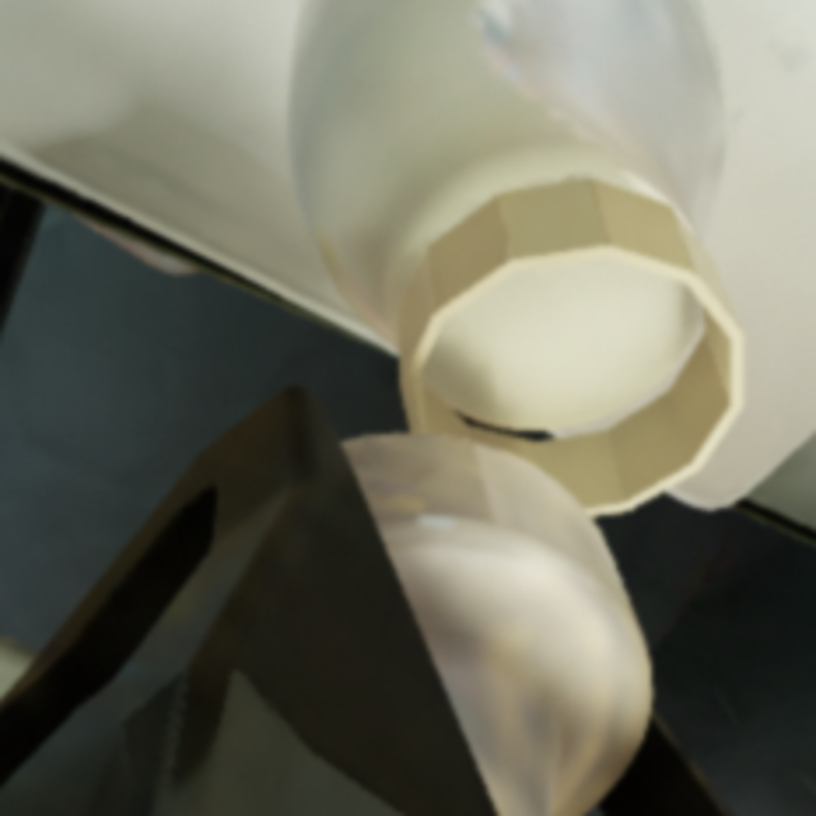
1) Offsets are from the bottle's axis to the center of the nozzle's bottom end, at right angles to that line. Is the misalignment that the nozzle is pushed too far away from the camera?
Yes

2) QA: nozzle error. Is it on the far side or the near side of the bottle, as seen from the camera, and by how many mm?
Far side, 7.0 mm

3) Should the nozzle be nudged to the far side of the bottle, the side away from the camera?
No

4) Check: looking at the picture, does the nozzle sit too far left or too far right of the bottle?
Too far left

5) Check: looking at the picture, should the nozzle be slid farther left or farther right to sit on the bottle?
Farther right

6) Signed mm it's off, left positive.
20.6 mm

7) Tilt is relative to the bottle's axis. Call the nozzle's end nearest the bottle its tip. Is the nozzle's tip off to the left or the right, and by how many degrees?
The left, 3.0°

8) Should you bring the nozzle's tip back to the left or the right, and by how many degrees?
The right, 3.0°

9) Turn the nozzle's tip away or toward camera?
toward

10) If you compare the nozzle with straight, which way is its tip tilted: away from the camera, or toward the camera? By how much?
Away from the camera, 9.3 degrees
